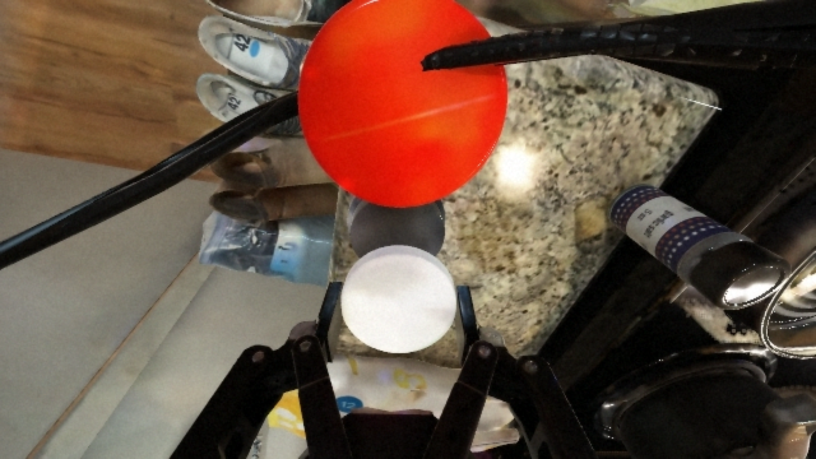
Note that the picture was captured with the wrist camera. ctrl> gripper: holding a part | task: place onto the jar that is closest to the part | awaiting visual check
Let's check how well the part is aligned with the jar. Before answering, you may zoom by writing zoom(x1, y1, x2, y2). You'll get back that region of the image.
zoom(270, 170, 500, 400)
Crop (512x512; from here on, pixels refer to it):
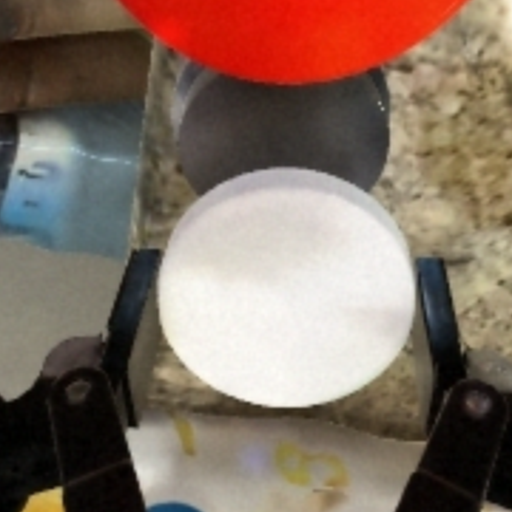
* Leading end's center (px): (287, 280)
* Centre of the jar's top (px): (285, 150)
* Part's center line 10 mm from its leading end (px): (285, 303)
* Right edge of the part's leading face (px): (413, 274)
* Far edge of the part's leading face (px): (294, 379)
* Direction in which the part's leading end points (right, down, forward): [0.01, -0.37, 0.93]
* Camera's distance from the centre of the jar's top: 18.1 cm
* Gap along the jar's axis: 23.3 mm
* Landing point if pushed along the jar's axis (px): (282, 222)
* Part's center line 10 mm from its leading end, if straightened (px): (289, 309)
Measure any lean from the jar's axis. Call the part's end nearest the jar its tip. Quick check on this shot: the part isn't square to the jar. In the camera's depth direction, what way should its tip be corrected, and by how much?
Toward the camera, 12°
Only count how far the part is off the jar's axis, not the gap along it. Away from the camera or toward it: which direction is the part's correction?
Toward the camera.
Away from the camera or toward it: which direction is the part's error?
Away from the camera.
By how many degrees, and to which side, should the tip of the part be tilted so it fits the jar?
5° to the left
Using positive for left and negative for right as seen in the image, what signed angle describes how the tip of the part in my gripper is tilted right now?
-5°
